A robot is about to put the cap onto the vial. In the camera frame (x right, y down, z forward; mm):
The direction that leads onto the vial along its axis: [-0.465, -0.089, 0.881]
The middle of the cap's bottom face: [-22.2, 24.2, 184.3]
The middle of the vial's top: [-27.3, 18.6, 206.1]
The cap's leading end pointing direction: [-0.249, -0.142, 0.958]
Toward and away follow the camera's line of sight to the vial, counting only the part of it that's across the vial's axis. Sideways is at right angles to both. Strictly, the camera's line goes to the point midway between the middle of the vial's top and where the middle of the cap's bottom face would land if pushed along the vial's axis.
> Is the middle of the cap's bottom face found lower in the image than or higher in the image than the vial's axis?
lower
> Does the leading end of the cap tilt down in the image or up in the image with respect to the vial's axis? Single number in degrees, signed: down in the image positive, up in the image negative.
-9
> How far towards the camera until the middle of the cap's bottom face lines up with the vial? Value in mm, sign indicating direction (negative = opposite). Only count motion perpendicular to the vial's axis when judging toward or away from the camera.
-3.3
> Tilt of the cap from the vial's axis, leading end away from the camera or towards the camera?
away
